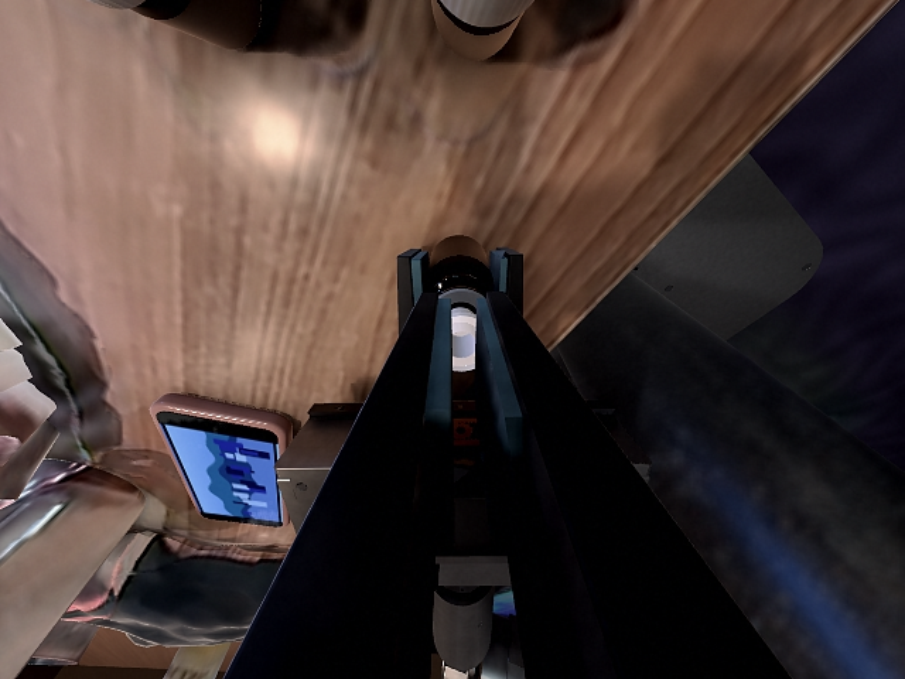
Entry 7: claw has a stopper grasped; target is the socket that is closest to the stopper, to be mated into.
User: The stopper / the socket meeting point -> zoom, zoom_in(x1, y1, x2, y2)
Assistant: zoom_in(400, 240, 550, 390)
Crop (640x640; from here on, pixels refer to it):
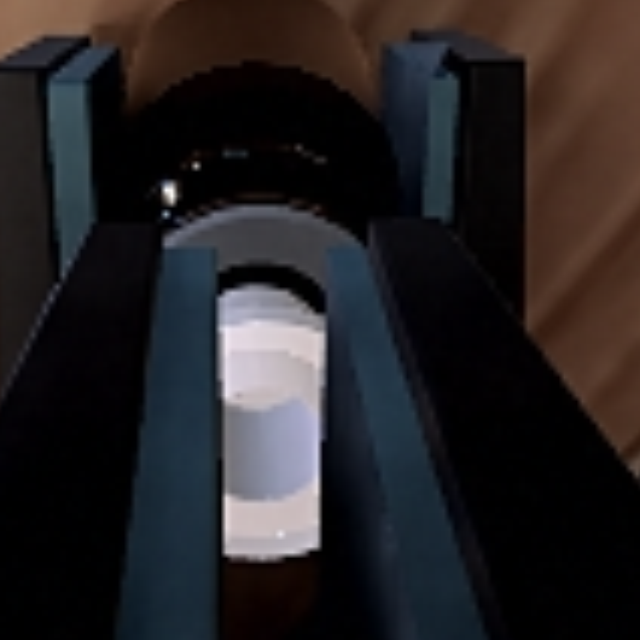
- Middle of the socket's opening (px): [258, 335]
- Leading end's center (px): [255, 351]
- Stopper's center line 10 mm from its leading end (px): [259, 427]
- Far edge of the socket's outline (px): [261, 399]
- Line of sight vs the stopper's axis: 28 degrees
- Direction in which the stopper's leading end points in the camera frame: [-0.01, -0.52, 0.85]
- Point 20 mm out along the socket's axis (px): [267, 520]
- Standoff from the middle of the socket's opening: 2.3 mm
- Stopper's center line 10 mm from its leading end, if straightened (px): [258, 437]
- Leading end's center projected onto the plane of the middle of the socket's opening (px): [254, 333]
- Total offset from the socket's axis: 0.3 mm
